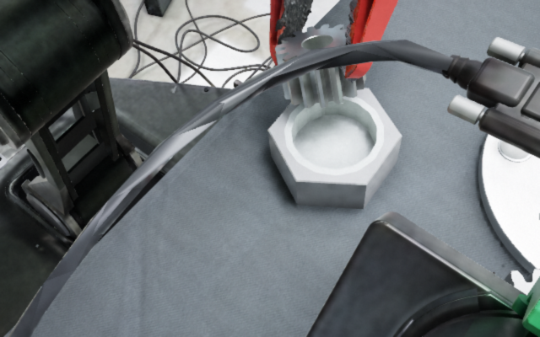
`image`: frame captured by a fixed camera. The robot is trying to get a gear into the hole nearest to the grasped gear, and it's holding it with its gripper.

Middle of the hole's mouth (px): [334, 132]
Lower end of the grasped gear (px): [324, 87]
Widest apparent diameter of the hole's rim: 85 px
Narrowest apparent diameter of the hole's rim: 70 px
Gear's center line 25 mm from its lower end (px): [317, 42]
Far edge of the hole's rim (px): [334, 97]
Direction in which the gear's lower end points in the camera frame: [0.20, 0.80, 0.57]
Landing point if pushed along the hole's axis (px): [324, 100]
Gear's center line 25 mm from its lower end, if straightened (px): [325, 54]
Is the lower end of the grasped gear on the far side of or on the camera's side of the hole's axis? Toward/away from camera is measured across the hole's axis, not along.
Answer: Far side
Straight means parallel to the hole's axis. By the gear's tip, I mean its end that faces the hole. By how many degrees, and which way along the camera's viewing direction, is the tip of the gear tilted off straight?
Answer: 23° toward the camera
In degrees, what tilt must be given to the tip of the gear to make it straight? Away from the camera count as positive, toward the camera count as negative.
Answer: +23°
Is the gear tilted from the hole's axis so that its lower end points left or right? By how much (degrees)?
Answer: Right, 9 deg
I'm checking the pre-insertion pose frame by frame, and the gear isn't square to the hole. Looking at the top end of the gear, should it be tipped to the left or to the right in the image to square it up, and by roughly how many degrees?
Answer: To the right, about 9°
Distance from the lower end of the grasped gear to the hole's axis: 0.0207 m
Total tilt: 25 deg
